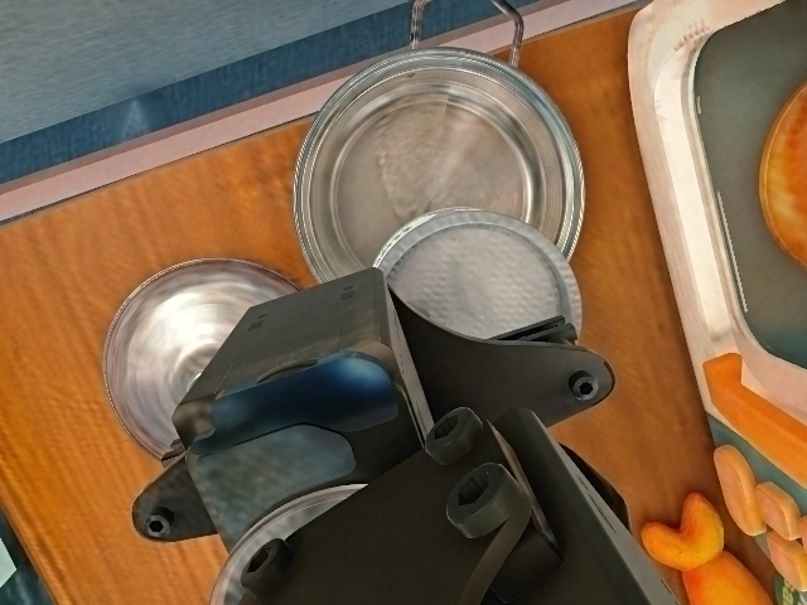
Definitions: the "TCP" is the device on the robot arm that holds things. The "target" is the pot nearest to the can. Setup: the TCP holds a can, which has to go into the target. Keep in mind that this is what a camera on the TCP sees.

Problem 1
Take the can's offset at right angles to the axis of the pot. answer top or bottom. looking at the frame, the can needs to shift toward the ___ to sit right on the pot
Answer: top

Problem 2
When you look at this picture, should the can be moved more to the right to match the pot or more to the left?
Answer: left

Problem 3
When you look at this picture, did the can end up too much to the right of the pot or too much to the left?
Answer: right

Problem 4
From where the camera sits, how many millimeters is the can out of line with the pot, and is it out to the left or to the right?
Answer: 6.0 mm, to the right
